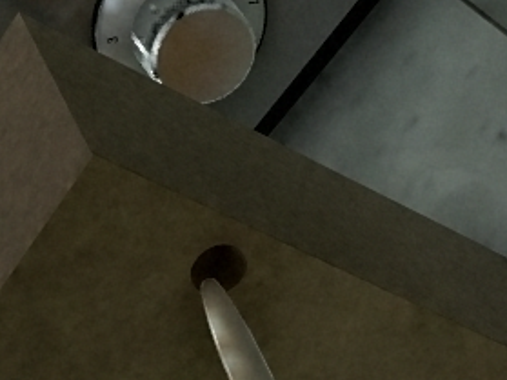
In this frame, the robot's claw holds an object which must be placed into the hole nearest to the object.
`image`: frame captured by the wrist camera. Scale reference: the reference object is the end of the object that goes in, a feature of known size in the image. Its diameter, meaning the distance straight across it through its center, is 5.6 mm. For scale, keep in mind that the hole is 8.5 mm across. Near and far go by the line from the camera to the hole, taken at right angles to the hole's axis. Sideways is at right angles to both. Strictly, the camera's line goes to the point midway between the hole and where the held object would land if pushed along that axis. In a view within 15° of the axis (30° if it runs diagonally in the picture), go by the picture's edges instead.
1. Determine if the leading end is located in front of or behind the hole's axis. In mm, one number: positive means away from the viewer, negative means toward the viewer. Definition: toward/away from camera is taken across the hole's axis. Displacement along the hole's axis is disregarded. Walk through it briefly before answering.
Leading end at (208, 283), hole at (218, 269)
Gap along the axis ≈ 1.2 mm
Pushed straight in, it lands at (205, 278)
Its miss has a component of 1.2 px away from the viewer
Scale that way ≈ 5.39 px/mm
Offset = 1.2 / 5.39 = 0.2 mm
=> 0.2
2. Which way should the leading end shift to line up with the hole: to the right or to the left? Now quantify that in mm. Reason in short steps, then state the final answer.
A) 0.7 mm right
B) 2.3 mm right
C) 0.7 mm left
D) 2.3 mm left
Leading end at (208, 283), hole at (218, 269)
Gap along the axis ≈ 1.2 mm
Pushed straight in, it lands at (205, 278)
Its miss has a component of 16.0 px to the left
Scale that way ≈ 6.94 px/mm
Offset = 16.0 / 6.94 = 2.3 mm
=> B
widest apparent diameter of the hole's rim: 60 px
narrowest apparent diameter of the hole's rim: 46 px
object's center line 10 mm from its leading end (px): (225, 321)
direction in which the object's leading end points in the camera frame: [-0.23, -0.46, 0.86]
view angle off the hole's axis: 39°
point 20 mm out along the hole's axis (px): (265, 351)
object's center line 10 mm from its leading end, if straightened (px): (230, 323)
